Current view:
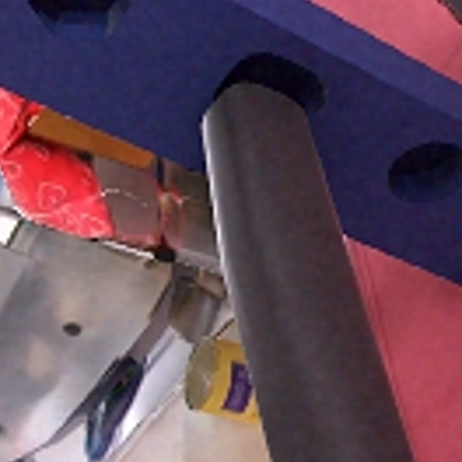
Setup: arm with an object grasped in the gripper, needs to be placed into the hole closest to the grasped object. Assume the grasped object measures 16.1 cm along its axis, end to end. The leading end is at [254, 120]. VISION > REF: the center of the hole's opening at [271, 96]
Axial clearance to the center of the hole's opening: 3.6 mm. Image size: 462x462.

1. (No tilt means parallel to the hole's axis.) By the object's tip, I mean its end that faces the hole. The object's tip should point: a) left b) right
b

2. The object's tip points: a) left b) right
a

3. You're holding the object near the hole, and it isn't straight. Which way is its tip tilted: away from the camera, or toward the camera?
away

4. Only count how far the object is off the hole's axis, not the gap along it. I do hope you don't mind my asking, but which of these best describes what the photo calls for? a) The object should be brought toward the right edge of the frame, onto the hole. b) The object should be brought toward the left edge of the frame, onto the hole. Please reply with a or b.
a

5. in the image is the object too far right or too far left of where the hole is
too far left

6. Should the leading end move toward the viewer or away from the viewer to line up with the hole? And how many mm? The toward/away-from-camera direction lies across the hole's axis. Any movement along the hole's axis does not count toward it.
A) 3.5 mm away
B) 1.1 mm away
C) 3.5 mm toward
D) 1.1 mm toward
C

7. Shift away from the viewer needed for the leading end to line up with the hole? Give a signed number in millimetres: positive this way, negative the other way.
-3.5

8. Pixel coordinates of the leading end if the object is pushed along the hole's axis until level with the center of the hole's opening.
[252, 111]

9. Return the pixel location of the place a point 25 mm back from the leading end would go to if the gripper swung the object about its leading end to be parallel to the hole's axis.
[266, 195]

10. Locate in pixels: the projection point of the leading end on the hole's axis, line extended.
[273, 106]
